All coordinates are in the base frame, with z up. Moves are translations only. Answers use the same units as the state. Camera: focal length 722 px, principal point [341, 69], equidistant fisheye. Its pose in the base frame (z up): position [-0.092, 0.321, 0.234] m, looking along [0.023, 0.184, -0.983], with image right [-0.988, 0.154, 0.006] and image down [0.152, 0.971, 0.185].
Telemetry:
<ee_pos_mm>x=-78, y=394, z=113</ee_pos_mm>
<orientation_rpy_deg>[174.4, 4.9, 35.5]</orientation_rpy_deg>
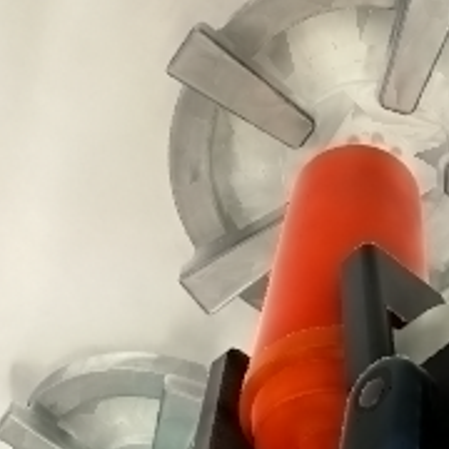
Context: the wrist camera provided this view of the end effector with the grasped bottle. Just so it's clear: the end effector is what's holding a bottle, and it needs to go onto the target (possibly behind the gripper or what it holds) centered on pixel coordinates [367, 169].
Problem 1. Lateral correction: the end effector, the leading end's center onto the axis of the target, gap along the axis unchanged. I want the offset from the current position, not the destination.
x=-4, y=3, z=0
